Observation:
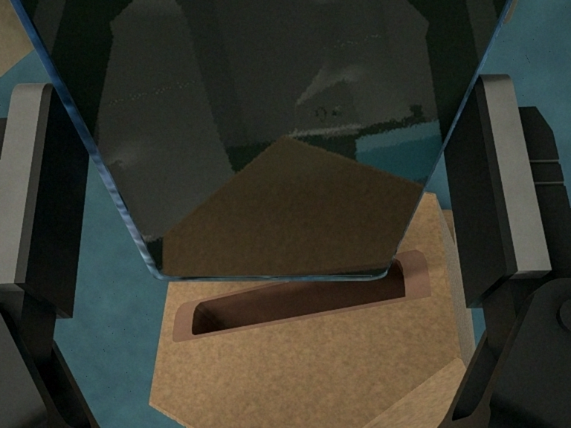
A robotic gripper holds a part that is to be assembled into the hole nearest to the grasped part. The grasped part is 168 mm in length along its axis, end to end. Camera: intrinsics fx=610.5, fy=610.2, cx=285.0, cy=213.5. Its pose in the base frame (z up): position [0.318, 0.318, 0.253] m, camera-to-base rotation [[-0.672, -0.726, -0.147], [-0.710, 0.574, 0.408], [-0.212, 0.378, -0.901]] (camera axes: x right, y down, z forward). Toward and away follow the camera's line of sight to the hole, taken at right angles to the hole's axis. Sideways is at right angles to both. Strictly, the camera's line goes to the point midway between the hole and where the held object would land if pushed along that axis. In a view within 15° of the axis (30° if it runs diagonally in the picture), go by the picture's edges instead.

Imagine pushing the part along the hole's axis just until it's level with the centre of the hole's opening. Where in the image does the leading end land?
(291, 297)
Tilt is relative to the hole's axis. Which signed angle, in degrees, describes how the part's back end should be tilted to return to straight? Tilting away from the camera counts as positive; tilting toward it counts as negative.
+23.7°
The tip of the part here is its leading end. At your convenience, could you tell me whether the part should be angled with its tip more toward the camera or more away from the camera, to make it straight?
Toward
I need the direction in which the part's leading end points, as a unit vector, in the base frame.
[-0.45, 0.63, -0.63]
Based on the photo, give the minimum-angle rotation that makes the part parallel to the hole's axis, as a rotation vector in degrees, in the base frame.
[-7, 16, 21]
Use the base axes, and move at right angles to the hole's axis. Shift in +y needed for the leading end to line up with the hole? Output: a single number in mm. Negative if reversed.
0
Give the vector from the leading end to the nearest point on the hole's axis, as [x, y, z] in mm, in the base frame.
[0.0, 0.0, 0.1]
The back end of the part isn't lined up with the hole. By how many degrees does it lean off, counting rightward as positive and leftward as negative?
+13.2°
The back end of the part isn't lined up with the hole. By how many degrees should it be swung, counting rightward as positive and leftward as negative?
-13.2°
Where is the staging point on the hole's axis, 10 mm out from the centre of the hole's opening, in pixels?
(279, 283)
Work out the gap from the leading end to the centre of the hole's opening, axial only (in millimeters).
18 mm
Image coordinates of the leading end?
(268, 270)
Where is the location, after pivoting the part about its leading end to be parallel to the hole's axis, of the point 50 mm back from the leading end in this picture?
(186, 171)
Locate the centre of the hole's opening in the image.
(291, 297)
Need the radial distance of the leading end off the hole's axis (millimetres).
0 mm
